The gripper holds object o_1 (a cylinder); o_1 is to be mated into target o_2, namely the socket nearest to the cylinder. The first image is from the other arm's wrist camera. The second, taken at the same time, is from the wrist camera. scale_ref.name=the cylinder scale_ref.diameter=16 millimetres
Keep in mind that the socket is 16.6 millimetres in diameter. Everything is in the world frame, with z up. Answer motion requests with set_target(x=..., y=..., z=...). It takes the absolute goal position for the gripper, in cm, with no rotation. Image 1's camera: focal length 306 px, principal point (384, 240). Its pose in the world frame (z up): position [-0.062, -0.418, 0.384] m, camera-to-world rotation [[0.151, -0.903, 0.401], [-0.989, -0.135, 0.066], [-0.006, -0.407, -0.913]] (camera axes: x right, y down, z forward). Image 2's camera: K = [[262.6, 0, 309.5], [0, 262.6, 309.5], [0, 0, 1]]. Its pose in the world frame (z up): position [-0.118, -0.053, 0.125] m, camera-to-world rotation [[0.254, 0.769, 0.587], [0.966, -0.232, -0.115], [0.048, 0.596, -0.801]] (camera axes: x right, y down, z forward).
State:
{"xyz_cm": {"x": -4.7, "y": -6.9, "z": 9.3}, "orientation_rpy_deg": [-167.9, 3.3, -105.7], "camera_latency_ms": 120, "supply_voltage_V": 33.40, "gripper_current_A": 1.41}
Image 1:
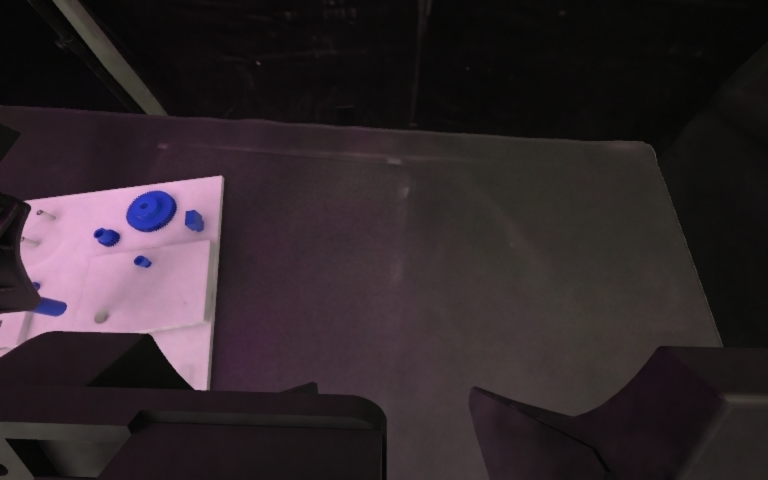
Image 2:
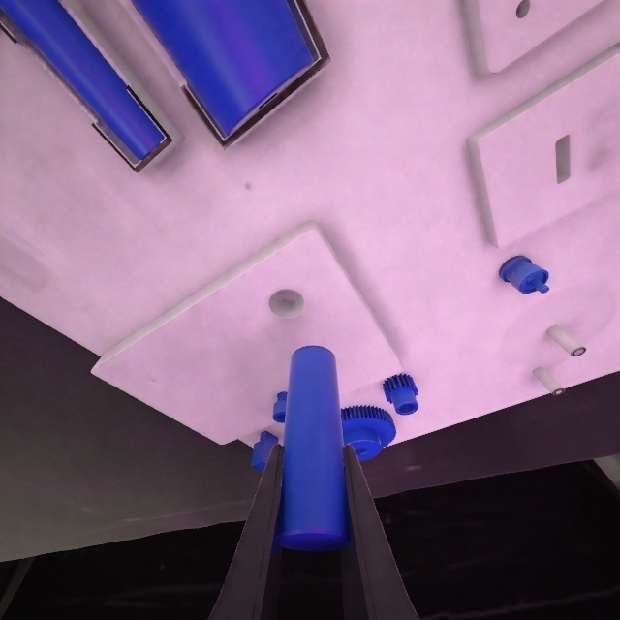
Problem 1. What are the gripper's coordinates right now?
{"x": -4.7, "y": -6.9, "z": 9.3}
